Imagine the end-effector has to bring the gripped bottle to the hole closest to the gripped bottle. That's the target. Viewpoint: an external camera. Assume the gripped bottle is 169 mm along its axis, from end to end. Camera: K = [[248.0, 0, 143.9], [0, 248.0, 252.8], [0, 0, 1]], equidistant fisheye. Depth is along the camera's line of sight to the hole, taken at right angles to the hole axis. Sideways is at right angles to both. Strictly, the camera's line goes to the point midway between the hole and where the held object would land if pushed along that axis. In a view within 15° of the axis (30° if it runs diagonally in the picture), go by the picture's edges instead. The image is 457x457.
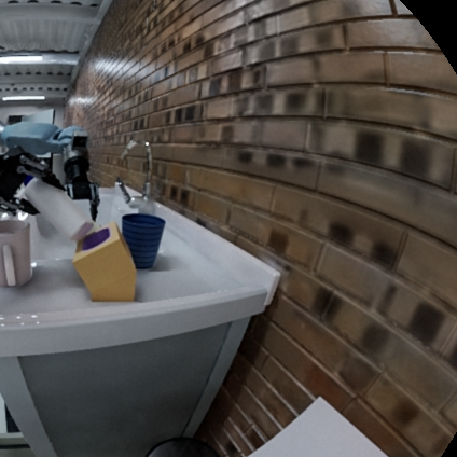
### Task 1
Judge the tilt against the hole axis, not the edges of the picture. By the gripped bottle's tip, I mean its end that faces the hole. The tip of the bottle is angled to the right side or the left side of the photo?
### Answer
It is angled to the right side.

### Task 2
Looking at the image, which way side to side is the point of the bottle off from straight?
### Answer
Right

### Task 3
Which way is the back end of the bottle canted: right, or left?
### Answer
It's canted left.

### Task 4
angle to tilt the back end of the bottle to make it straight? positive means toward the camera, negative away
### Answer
+24°

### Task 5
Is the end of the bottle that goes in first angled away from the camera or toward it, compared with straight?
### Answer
toward

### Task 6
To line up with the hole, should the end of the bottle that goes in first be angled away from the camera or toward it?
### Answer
away

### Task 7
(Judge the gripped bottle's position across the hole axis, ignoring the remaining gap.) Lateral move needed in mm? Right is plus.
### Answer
12.8 mm

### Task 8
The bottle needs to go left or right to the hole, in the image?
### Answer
Right

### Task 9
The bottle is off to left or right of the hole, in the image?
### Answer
Left
